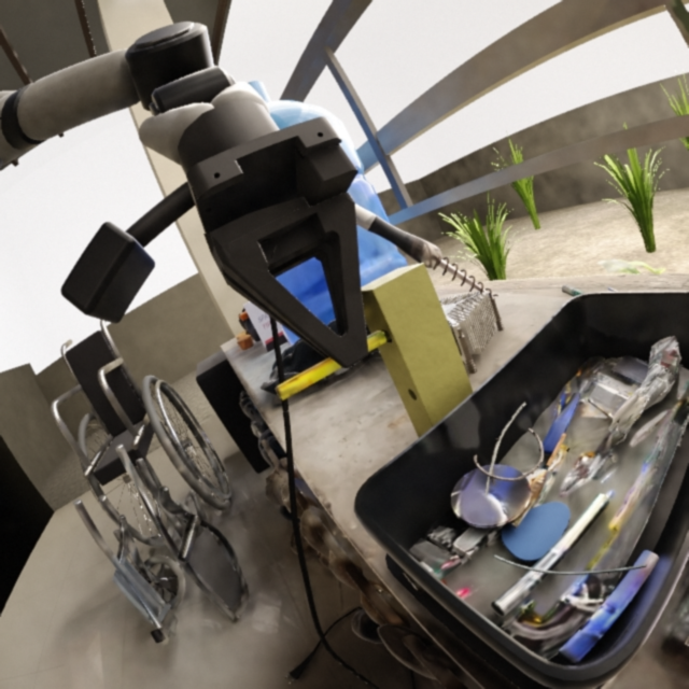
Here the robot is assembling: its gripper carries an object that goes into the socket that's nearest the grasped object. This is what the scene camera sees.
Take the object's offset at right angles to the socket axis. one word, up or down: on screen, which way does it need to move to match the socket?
down

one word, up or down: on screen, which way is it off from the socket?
up
